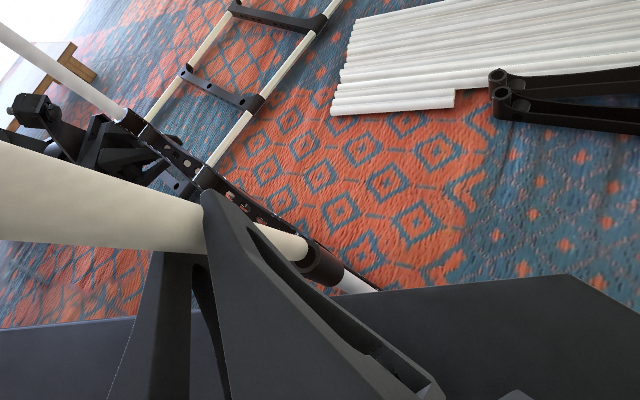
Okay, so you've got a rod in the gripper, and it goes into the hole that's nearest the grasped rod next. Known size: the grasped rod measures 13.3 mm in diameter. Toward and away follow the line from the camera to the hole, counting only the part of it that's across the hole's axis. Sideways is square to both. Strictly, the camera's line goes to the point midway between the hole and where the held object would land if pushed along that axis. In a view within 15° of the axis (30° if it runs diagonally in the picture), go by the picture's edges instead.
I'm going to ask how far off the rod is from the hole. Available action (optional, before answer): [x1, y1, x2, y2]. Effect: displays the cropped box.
[240, 200, 340, 300]
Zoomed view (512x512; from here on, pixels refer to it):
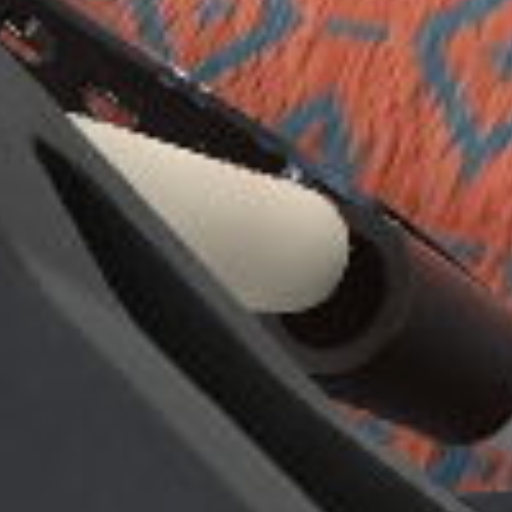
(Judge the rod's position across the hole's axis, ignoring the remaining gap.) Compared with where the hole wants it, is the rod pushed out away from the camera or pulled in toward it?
Pushed out
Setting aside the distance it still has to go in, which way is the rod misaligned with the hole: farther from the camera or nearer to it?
Farther
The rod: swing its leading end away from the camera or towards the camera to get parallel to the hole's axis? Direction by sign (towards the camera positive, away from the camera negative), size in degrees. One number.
19
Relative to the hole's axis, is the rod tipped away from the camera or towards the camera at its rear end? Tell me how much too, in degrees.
19 degrees towards
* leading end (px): (288, 248)
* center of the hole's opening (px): (331, 289)
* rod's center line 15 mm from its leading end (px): (245, 240)
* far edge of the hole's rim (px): (287, 261)
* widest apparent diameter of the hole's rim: 126 px
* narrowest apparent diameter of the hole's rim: 104 px
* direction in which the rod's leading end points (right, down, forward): [0.22, 0.19, 0.96]
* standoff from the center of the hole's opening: 4.8 mm
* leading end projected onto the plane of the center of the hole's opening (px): (309, 261)
